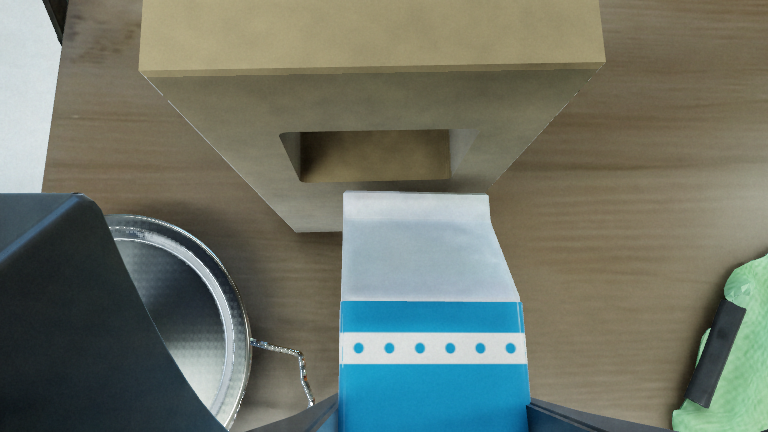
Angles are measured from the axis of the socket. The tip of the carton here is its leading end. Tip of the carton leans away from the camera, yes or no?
Yes

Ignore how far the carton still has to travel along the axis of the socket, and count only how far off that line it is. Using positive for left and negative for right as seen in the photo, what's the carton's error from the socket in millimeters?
-9.2 mm

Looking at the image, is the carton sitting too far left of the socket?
No

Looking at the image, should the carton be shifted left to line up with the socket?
Yes

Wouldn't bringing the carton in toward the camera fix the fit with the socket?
Yes

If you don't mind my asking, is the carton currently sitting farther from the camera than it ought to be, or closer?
farther

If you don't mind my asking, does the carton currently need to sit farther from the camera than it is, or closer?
closer
